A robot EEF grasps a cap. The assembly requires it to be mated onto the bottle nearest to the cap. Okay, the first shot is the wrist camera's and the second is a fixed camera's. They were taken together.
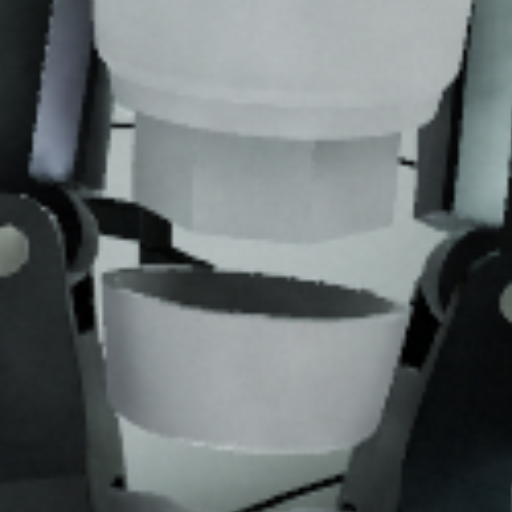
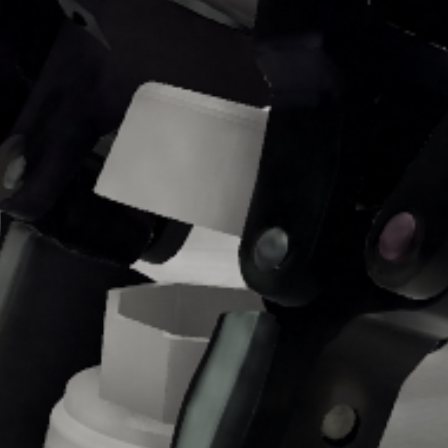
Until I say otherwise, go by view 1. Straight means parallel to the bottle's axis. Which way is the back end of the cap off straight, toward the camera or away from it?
Toward the camera, by 14.7°.
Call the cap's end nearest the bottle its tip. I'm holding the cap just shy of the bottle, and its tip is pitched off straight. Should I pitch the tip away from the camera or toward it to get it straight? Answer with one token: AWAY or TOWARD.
TOWARD
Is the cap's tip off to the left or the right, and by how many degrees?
The right, 2.1°
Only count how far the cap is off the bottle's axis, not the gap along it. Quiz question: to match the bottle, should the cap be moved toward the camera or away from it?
Away from it
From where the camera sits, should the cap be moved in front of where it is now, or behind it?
behind
